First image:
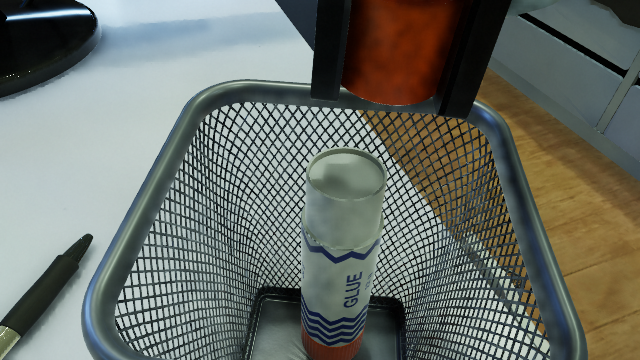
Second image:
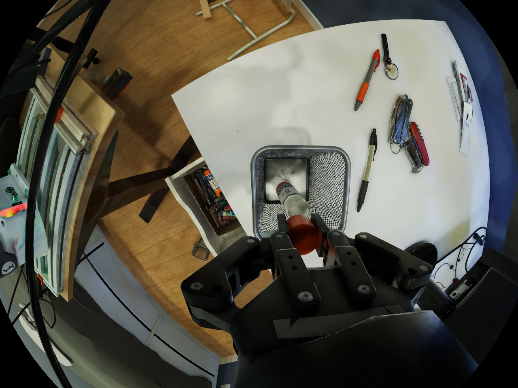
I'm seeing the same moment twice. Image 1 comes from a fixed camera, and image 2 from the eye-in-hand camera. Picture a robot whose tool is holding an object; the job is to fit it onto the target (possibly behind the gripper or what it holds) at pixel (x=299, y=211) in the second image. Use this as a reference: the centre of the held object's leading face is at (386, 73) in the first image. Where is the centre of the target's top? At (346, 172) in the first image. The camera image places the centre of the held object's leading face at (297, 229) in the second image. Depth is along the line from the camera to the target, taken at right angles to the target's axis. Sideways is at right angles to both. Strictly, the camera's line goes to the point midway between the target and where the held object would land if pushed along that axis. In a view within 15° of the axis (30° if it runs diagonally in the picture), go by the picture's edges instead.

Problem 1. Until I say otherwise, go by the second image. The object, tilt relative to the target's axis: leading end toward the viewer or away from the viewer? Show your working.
Leading end at (297, 229)
20 mm back along its center line: (301, 238)
If it were straight, that would be at (302, 239)
The difference has a component of 1.3 px toward the viewer
At about 1.08 px/mm, that's 1.3 / 1.08 = 1.2 mm
Its back end leans asin(1.2 / 20) = 3° that way, so its leading end points away from the viewer
=> Away
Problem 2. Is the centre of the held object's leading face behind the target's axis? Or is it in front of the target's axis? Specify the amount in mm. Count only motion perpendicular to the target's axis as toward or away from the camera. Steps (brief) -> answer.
The second image: leading end at (297, 229), target at (299, 211)
The first image: leading end at (386, 73), target at (346, 172)
Let g be the gap along the axis, d the offset away from the second image's camera, and s the offset to the right in the second image
s ≈ -9.8 mm
In the second image it looks 12.1 mm out along the axis: 0.39 g + 0.92 d + 0.06 s = 12.1
In the first image it looks 25.7 mm out along the axis: 0.74 g + 0.57 d - 0.35 s = 25.7
Solving: g = 28.9 mm, d = 1.5 mm
=> 1.5 mm behind
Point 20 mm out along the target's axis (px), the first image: (352, 114)
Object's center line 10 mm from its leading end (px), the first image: (394, 37)
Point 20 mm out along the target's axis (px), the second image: (304, 218)
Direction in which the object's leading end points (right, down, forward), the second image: [0.03, -0.20, 0.98]
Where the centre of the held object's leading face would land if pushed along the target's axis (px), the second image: (291, 217)
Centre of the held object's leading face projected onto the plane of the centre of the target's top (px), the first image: (373, 160)
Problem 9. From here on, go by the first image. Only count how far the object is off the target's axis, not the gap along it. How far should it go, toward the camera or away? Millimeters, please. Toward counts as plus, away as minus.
+6.7 mm
